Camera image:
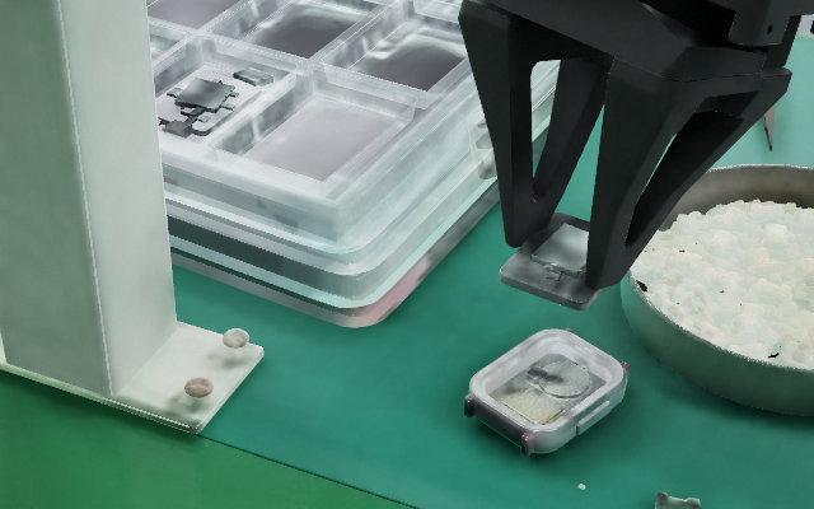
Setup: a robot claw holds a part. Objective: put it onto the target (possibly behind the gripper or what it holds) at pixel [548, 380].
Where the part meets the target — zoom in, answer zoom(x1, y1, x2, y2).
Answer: zoom(390, 160, 680, 450)
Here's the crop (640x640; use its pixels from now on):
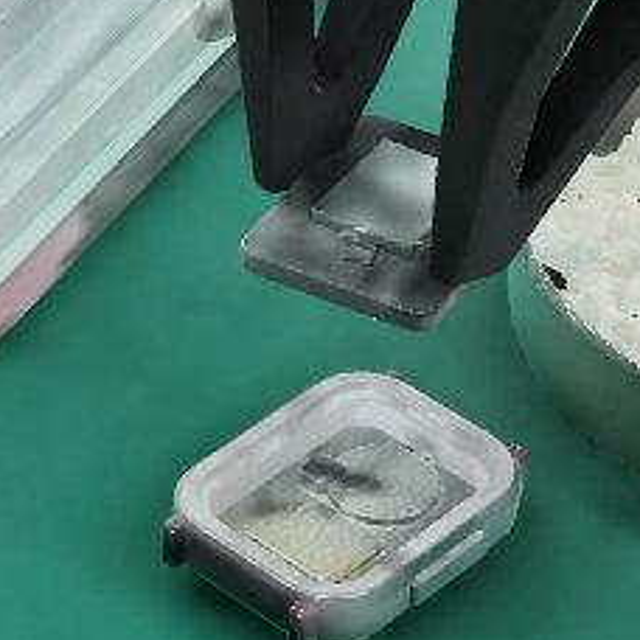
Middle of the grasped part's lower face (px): (391, 228)
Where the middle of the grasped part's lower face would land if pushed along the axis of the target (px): (376, 411)
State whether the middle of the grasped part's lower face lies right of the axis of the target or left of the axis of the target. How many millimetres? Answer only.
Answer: Right, 3 mm
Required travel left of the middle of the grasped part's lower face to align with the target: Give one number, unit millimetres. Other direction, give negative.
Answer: 3
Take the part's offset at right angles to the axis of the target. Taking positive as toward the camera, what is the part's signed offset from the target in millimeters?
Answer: -17 mm
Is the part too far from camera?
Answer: Yes
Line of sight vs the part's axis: 52.8 deg
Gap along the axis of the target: 32 mm
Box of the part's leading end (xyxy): [232, 127, 546, 338]
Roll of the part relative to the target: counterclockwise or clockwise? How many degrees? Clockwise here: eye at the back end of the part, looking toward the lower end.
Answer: Counterclockwise, 14.1 deg
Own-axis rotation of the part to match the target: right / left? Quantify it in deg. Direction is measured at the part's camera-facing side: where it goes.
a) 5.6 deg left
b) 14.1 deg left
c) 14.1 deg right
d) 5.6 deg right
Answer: b
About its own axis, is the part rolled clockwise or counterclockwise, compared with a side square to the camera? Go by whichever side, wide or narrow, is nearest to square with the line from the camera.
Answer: Clockwise
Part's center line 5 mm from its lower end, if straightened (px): (394, 198)
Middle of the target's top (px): (348, 486)
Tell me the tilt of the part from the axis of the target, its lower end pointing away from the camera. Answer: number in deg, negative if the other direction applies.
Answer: 1.0
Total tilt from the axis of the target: 1.0 deg
